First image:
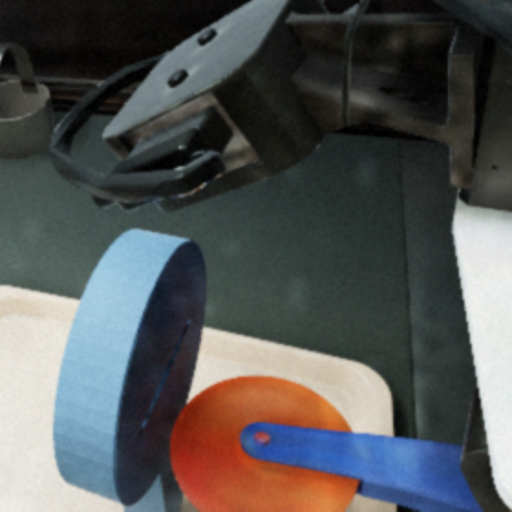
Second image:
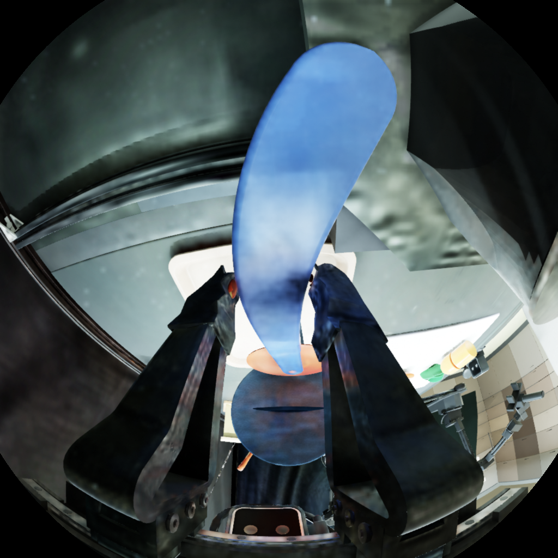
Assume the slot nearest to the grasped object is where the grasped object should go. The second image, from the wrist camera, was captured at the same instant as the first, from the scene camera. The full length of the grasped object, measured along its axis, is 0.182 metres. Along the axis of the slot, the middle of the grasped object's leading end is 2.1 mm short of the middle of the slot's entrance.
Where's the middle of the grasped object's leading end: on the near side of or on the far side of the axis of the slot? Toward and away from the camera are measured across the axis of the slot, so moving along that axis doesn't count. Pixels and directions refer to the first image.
Far side

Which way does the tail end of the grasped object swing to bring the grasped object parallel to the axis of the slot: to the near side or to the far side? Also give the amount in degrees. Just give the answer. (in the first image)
Far side, 2°

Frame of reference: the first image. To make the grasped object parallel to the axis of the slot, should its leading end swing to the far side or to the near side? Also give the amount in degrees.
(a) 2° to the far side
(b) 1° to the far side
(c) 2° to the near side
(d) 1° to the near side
c

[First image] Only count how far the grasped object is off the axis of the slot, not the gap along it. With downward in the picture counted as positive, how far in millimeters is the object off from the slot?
+16.1 mm

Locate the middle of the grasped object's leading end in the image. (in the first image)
(174, 424)

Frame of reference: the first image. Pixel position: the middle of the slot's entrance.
(167, 370)

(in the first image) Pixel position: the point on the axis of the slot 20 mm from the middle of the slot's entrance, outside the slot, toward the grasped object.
(228, 388)

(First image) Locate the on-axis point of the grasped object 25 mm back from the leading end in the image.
(246, 445)

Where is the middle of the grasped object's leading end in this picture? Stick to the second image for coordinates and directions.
(291, 375)

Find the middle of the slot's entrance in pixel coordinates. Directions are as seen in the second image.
(289, 409)

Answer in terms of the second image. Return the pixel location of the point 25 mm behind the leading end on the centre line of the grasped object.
(292, 364)

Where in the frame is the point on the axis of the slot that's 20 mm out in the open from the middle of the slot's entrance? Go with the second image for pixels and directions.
(289, 403)

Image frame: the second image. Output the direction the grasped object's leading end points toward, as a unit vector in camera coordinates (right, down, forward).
[0.03, 0.67, 0.75]

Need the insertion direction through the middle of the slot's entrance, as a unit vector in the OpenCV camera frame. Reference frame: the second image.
[0.03, 0.69, 0.72]

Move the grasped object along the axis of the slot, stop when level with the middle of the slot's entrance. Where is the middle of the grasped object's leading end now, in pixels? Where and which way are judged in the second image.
(291, 376)

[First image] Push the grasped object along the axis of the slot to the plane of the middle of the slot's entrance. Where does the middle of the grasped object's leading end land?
(169, 422)

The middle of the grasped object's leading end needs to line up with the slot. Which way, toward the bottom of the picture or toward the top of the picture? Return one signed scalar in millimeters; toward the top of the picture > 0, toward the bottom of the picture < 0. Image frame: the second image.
-26.5
